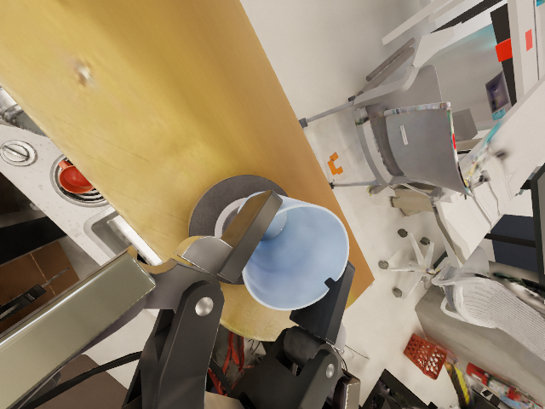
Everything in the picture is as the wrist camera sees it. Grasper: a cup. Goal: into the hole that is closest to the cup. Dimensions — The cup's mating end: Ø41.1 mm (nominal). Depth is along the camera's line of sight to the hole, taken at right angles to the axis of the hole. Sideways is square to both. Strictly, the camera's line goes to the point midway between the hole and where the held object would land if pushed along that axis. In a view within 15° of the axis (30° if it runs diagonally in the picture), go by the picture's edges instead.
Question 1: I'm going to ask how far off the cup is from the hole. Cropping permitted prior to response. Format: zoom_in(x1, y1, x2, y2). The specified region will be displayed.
zoom_in(190, 130, 350, 290)
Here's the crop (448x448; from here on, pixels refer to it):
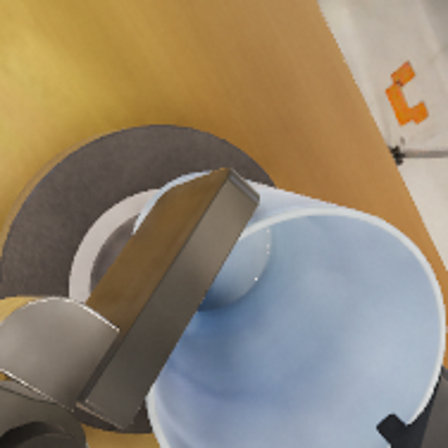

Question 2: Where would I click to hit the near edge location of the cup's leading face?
(143, 205)

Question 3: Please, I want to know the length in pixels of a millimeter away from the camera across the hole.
3.4

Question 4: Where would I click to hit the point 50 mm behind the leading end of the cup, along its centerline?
(272, 321)

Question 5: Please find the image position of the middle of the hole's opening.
(166, 282)

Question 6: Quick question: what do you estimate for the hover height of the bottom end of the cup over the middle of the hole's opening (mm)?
10.8 mm

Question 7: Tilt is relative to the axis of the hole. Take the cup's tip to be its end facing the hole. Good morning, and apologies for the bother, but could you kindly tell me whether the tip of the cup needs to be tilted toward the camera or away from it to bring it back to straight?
Toward

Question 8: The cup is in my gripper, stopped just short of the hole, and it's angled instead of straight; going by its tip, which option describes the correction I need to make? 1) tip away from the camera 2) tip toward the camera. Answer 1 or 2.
2

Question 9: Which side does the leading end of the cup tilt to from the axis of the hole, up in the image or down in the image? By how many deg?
up, 9.2 degrees

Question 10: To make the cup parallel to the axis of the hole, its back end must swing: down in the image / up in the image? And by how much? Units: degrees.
up, 9.2 degrees

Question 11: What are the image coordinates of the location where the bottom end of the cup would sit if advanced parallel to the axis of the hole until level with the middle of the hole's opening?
(190, 237)

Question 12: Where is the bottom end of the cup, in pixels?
(203, 243)
